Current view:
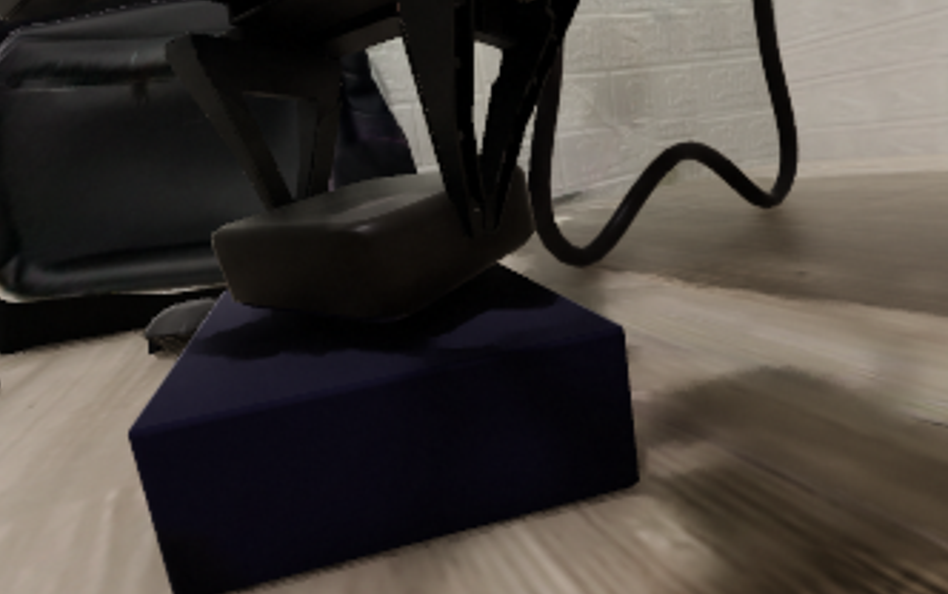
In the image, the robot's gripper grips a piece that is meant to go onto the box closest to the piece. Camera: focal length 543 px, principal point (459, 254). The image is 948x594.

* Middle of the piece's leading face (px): (388, 272)
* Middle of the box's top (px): (358, 301)
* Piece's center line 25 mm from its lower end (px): (371, 204)
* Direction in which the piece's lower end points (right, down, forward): [0.20, 0.94, 0.26]
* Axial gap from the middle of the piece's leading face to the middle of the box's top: 1.15 cm
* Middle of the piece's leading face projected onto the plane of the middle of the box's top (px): (394, 303)
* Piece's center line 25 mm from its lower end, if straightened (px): (376, 203)

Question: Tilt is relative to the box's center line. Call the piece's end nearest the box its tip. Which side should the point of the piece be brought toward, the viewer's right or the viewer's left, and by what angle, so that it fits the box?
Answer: The viewer's left, 4°

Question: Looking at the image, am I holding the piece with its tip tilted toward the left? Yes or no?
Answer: No

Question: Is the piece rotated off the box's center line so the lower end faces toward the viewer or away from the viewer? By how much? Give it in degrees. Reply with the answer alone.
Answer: Away, 4°

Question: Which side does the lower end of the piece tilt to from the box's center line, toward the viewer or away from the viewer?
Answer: Away

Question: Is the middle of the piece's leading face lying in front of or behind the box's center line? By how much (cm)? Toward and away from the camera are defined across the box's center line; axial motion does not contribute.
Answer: Can't tell exactly from this view: somewhere between 1.90 cm in front and 0.10 cm behind. A closer look or another angle would help.
